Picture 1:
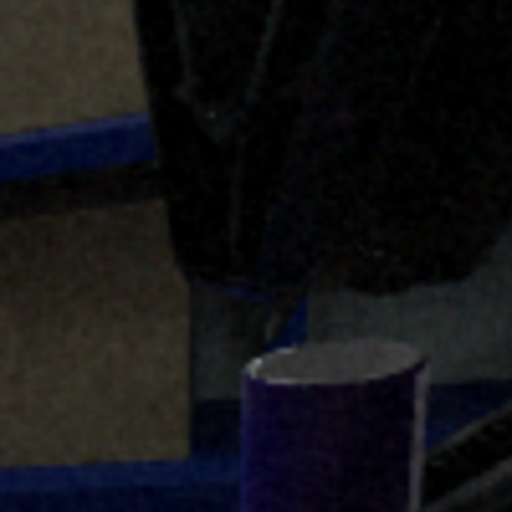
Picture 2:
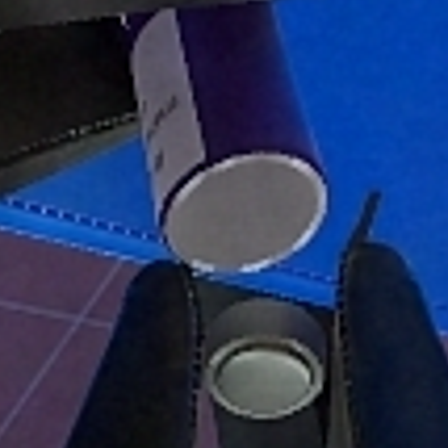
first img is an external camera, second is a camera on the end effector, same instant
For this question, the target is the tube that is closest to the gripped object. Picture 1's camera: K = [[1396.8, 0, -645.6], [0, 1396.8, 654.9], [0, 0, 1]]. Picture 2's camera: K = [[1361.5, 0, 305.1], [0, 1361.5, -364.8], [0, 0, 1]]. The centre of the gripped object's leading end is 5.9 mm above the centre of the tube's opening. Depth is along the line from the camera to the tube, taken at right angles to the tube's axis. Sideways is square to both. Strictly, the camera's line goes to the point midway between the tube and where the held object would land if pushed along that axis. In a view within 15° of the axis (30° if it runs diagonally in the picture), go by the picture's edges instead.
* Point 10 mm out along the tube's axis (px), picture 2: [273, 334]
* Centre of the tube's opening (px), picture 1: [332, 363]
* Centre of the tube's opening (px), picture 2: [246, 213]

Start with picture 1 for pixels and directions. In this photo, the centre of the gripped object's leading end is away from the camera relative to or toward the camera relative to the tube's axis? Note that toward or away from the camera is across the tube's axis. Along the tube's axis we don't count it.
Away
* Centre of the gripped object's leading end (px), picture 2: [264, 340]
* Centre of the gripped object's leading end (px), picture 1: [284, 284]
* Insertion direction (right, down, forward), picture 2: [-0.22, -0.44, 0.87]
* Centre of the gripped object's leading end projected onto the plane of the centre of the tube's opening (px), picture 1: [282, 350]
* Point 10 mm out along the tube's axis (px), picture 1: [337, 242]
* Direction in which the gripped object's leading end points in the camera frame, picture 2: [-0.01, -0.39, 0.92]

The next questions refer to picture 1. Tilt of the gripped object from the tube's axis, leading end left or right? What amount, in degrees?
Left, 12.0°

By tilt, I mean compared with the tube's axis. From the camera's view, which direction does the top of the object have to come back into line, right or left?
Left
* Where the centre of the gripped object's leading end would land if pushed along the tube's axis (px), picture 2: [250, 271]
